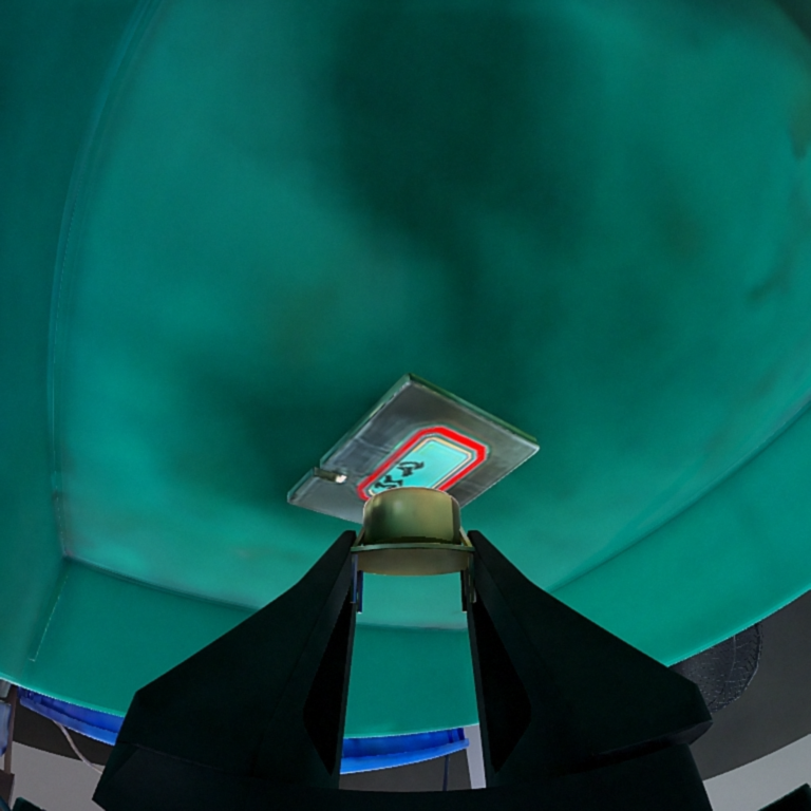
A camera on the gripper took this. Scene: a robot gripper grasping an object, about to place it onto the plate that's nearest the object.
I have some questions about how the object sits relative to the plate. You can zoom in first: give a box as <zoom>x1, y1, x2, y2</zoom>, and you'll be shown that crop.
<zoom>190, 260, 630, 700</zoom>
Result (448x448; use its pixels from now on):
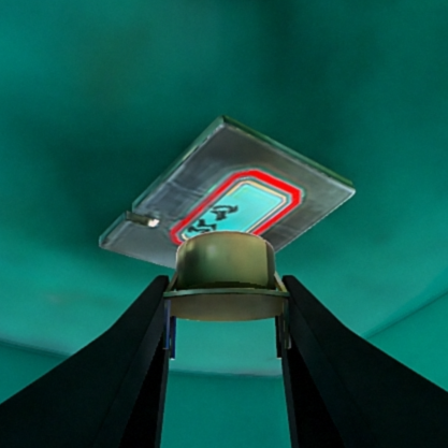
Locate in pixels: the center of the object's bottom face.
[225, 247]
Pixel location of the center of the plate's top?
[225, 222]
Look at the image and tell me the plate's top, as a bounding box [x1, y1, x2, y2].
[97, 117, 359, 284]
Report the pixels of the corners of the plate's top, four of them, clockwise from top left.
[215, 117], [359, 190], [231, 284], [97, 249]
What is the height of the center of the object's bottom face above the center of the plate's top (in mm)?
8.1
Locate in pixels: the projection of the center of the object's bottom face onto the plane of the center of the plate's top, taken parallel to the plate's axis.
[221, 223]
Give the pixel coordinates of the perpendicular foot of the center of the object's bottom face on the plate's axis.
[229, 246]
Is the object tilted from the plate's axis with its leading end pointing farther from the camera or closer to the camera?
closer
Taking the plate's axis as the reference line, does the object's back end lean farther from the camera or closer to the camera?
farther
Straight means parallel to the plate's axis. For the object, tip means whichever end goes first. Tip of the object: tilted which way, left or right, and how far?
7.6° to the right
